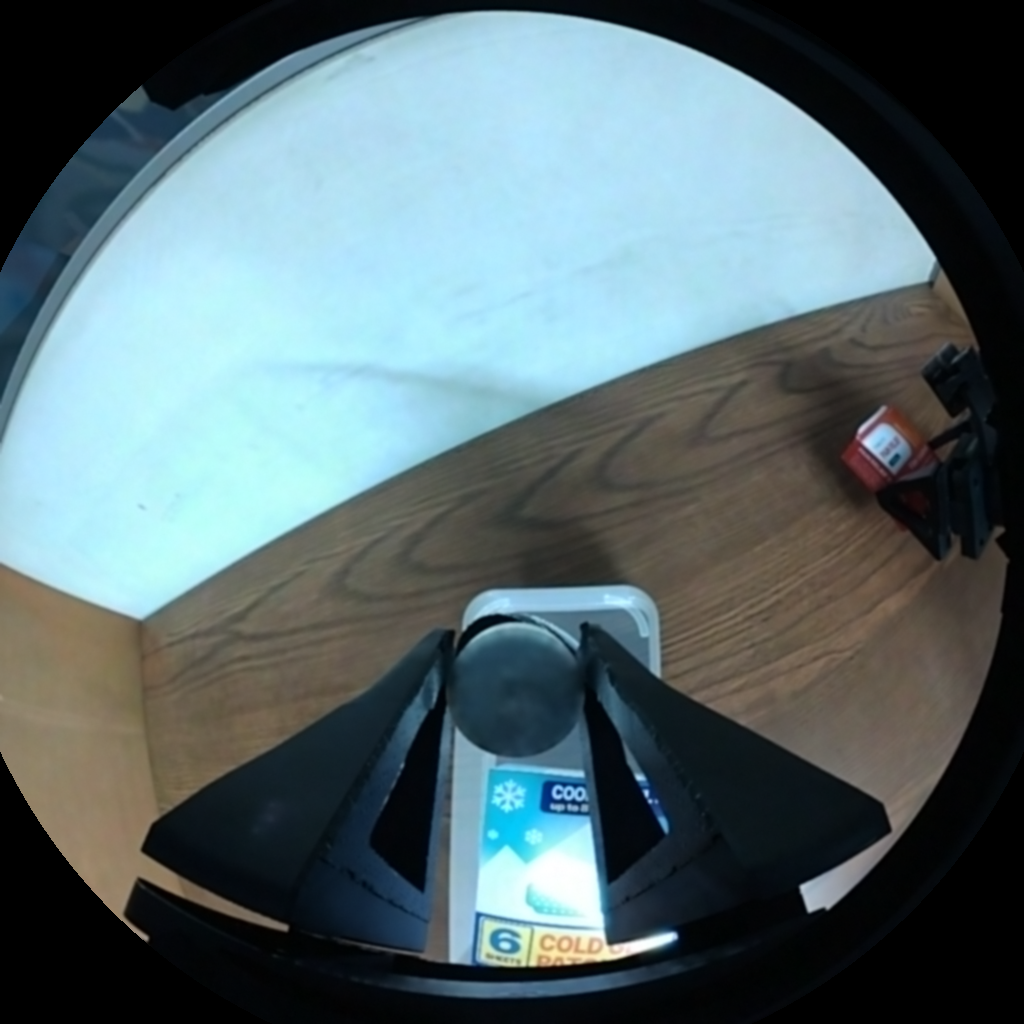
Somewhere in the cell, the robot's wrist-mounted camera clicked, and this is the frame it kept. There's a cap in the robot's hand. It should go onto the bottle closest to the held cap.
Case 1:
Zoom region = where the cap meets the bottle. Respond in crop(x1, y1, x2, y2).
crop(410, 550, 630, 770)
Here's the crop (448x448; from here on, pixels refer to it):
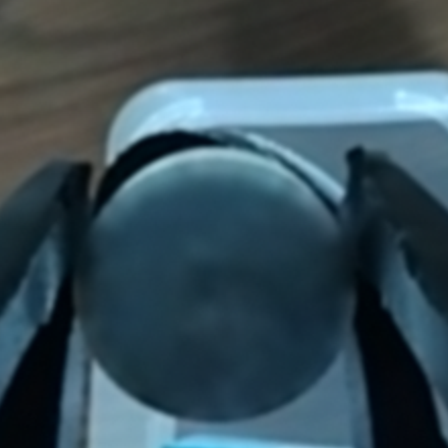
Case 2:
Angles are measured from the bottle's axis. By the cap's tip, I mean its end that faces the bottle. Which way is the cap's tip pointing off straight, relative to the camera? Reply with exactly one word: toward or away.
away
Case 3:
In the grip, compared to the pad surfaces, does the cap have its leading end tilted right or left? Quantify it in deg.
right, 1°
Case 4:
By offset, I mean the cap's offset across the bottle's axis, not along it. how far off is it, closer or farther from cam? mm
closer, 9 mm
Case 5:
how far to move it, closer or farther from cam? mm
farther, 9 mm
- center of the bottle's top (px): (172, 215)
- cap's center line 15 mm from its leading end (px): (214, 298)
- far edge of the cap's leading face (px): (91, 259)
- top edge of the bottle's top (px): (183, 126)
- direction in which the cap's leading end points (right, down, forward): [0.01, 0.23, 0.97]
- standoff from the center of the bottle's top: 9 mm
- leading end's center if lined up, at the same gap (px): (151, 210)
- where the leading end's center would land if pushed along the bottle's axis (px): (232, 269)
